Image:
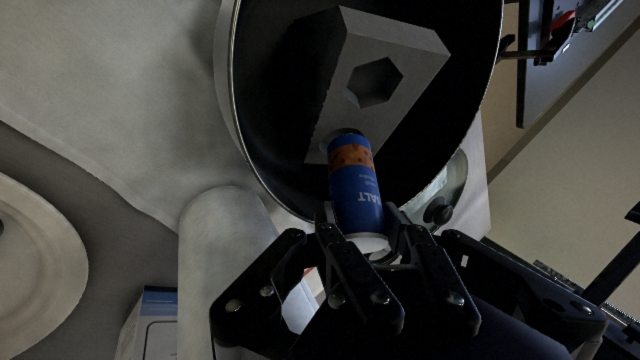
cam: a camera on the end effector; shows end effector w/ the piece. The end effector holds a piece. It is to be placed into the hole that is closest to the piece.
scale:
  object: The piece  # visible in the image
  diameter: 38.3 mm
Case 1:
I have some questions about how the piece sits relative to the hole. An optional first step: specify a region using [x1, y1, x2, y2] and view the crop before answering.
[210, 50, 440, 280]
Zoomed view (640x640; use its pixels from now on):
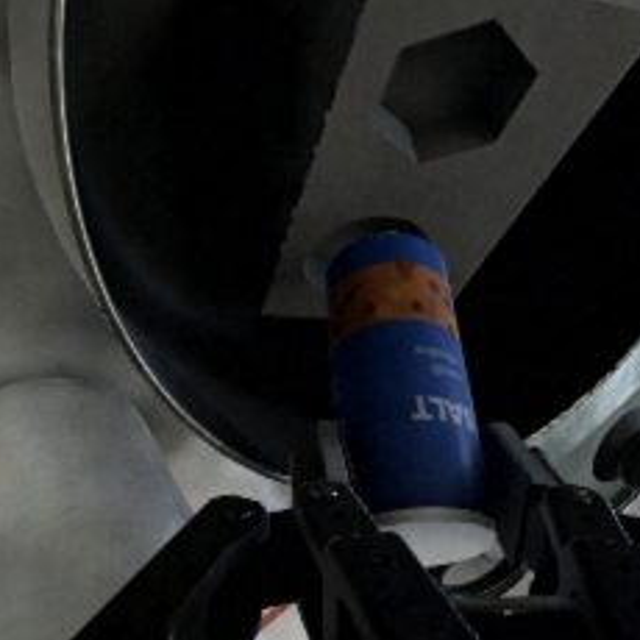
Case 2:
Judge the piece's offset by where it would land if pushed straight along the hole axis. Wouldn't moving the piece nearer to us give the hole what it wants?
No
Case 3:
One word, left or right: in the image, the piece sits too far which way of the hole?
right
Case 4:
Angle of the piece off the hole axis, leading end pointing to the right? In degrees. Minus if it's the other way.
+4
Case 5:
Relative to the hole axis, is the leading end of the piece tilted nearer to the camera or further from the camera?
further
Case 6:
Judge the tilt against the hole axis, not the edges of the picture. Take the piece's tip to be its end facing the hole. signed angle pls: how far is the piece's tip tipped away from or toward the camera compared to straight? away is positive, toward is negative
+5°
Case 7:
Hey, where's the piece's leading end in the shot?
[384, 274]
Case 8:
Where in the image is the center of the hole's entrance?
[367, 261]
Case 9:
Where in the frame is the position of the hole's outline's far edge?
[375, 296]
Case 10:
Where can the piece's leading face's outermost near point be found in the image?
[376, 232]
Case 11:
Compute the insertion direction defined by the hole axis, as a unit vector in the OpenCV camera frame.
[-0.12, -0.86, 0.50]
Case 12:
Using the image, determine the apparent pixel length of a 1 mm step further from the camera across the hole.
1.8
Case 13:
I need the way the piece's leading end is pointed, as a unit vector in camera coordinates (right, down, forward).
[-0.02, -0.83, 0.55]
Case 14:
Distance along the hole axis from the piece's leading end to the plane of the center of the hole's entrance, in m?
0.0134 m
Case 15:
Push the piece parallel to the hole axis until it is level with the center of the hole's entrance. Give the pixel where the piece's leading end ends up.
[377, 242]
